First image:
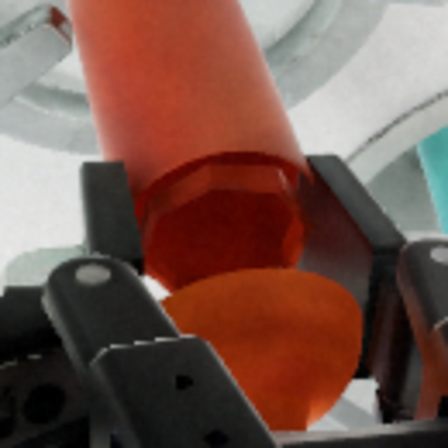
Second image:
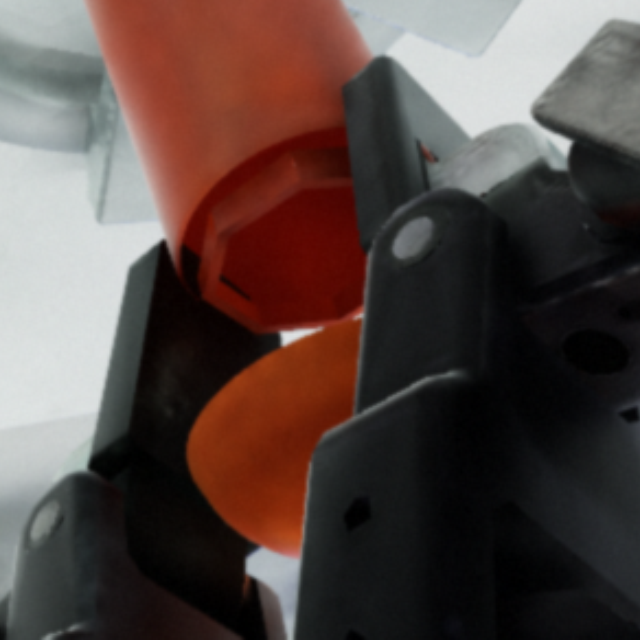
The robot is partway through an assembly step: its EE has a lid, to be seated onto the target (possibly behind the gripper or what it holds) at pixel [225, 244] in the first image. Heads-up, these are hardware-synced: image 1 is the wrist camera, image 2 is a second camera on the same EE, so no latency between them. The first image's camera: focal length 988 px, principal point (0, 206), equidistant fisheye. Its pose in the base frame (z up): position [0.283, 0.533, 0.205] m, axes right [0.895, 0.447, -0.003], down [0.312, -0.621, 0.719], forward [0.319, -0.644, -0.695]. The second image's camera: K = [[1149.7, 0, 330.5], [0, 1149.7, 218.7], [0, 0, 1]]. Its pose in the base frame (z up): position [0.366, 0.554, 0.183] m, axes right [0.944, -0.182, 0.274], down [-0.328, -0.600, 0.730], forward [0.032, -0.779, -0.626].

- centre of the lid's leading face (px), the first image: (243, 342)
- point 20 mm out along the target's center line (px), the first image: (244, 344)
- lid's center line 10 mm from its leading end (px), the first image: (252, 400)
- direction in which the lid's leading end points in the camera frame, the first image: [0.01, -0.73, 0.68]
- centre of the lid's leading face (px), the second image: (349, 411)
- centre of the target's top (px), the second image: (322, 259)
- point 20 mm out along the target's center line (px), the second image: (372, 397)
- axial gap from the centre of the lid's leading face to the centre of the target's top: 22 mm
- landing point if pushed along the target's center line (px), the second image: (296, 253)
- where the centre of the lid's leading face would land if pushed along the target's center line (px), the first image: (221, 229)
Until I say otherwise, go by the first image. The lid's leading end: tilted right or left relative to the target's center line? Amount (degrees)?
right, 1.0 degrees
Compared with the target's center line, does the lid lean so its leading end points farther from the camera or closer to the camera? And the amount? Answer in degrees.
closer, 0.8 degrees
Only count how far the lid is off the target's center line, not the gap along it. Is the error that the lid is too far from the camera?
No
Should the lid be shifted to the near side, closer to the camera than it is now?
No
